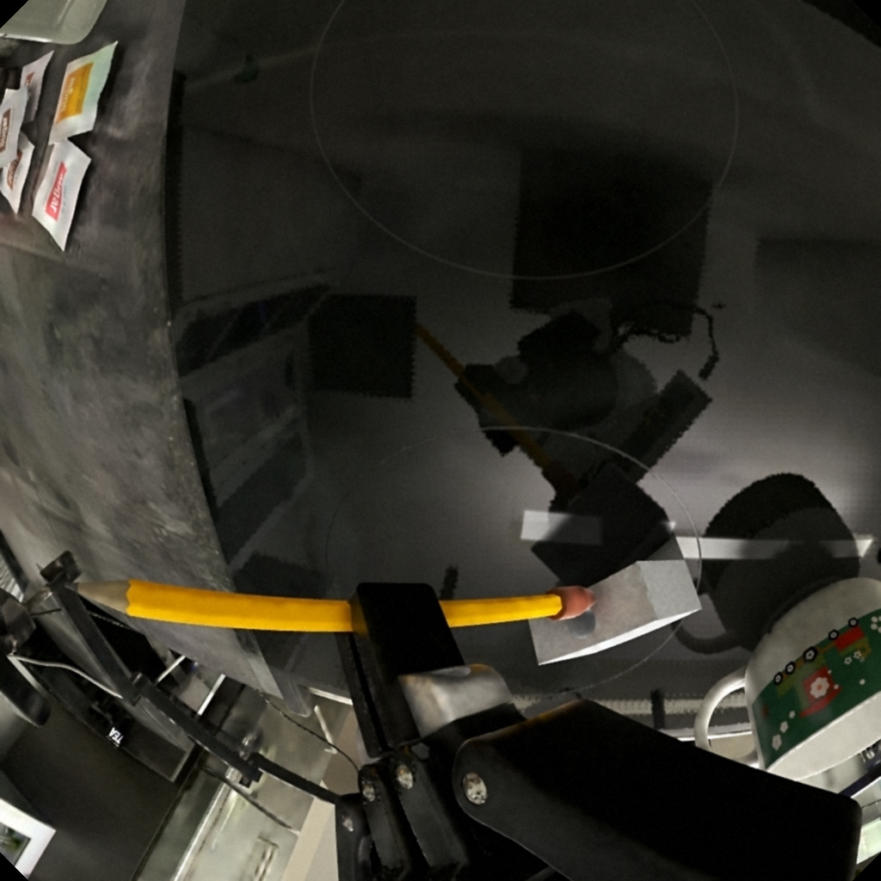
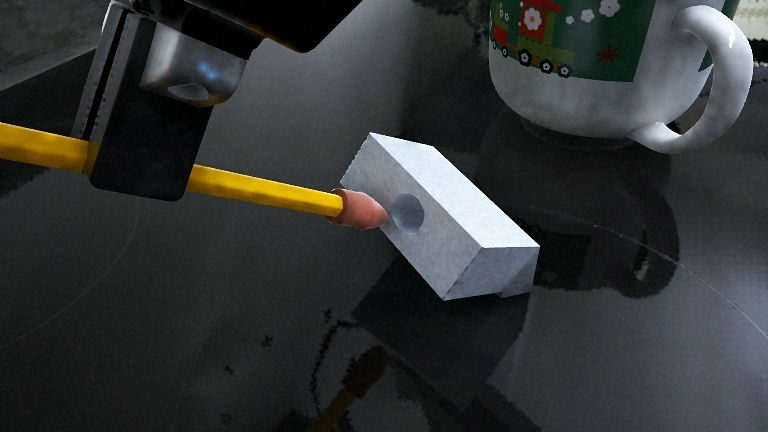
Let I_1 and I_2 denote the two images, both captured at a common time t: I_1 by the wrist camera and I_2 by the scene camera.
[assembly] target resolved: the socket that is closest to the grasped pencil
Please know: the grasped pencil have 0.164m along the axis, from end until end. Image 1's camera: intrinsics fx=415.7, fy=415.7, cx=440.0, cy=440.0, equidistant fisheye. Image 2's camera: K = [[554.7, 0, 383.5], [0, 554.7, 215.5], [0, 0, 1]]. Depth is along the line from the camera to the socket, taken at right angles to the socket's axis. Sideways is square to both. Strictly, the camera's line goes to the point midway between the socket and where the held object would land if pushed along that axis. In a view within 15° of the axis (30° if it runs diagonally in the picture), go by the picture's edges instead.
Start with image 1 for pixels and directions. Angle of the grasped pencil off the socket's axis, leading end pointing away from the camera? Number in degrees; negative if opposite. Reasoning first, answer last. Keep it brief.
Leading end at (588, 599)
50 mm back along its center line: (498, 610)
If it were straight, that would be at (487, 606)
The difference has a component of 9.6 px towards the camera
At about 2.03 px/mm, that's 9.6 / 2.03 = 4.7 mm
Its tail end leans asin(4.7 / 50) = 5° that way, so its leading end points away from the camera
Final answer: +5
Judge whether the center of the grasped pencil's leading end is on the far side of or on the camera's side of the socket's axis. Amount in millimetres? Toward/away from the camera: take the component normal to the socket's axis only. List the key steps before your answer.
Image 1: leading end at (588, 599), socket at (581, 622)
Image 2: leading end at (381, 214), socket at (407, 212)
Let g be the gap along the axis, d the offset away from image 1's camera, and s the offset downward in image 1
s ≈ -8.9 mm
In image 1 it looks -3.7 mm out along the axis: 0.64 g + 0.77 d + 0.03 s = -3.7
In image 2 it looks 9.3 mm out along the axis: 0.61 g - 0.5 d - 0.62 s = 9.3
Solving: g = 1.5 mm, d = -5.7 mm
Final answer: 5.7 mm to the camera's side
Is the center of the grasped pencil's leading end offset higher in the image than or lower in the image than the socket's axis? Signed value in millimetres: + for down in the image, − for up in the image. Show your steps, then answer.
Leading end at (588, 599), socket at (581, 622)
Gap along the axis ≈ 1.5 mm
Pushed straight in, it lands at (590, 599)
Its miss has a component of 21.9 px up in the image
Scale that way ≈ 2.46 px/mm
Offset = 21.9 / 2.46 = 8.9 mm
Final answer: -8.9
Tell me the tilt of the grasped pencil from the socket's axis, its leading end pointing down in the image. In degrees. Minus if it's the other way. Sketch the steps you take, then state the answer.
Leading end at (588, 599)
50 mm back along its center line: (498, 610)
If it were straight, that would be at (487, 606)
The difference has a component of 5.0 px down in the image
At about 3.16 px/mm, that's 5.0 / 3.16 = 1.6 mm
Its tail end leans asin(1.6 / 50) = 2° that way, so its leading end points up in the image
Final answer: -2
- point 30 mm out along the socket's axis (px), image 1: (526, 629)
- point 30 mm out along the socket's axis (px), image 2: (346, 209)
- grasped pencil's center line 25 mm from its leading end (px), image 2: (329, 204)
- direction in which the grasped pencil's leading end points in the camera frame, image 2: [0.66, 0.13, 0.74]
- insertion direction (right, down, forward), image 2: [0.64, 0.03, 0.77]
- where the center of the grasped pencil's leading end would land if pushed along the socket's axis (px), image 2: (383, 214)
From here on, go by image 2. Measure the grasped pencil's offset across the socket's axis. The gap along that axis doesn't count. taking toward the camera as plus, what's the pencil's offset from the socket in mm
-10.5 mm
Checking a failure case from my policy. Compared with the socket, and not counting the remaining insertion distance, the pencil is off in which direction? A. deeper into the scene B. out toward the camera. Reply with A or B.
A
